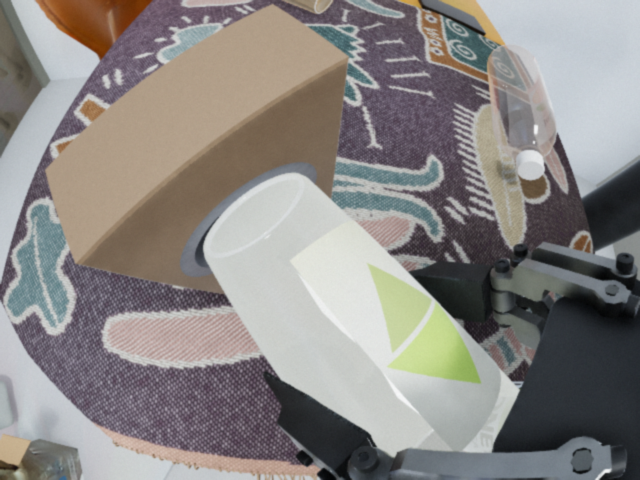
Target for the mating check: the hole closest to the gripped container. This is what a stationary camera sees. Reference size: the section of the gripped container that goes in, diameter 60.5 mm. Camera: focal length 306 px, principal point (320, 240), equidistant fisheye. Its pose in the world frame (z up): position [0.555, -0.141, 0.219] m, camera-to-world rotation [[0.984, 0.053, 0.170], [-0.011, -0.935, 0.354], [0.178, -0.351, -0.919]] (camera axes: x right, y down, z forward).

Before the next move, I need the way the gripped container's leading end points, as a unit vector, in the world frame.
[-0.65, 0.76, 0.00]

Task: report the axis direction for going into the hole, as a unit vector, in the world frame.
[-0.64, 0.77, 0.00]

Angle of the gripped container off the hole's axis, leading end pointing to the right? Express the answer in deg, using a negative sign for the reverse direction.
-1

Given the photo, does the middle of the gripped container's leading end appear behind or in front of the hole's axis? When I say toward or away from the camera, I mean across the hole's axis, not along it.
in front

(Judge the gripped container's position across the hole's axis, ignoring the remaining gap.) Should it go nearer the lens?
No

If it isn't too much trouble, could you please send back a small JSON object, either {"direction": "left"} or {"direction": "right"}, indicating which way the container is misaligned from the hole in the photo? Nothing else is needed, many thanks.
{"direction": "right"}

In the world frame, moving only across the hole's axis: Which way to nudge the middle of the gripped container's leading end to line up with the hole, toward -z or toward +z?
-z

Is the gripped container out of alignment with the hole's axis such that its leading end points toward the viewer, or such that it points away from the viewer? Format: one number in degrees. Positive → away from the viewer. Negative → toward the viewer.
0
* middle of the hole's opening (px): (252, 224)
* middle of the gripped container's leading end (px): (252, 217)
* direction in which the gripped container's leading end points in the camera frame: [-0.65, -0.74, 0.16]
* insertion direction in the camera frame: [-0.64, -0.75, 0.16]

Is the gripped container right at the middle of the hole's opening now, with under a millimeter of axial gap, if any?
yes
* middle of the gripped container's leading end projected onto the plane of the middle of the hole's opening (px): (252, 217)
